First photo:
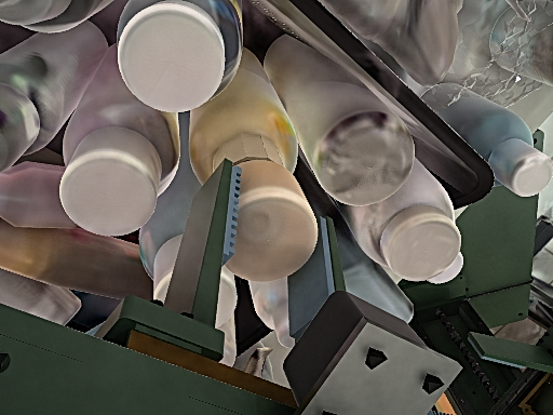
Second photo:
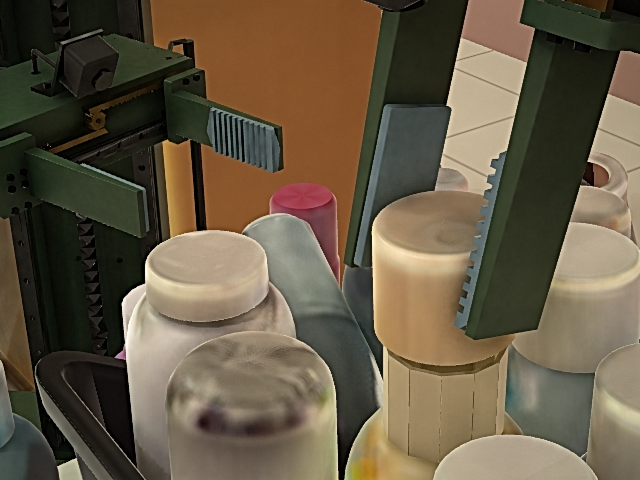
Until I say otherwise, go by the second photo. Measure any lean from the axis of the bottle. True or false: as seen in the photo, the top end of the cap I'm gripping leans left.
True

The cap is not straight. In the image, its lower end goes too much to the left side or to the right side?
right

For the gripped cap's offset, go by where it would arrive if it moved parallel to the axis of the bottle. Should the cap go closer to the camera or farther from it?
Closer

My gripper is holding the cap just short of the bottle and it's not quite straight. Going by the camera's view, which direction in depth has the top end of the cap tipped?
Toward the camera
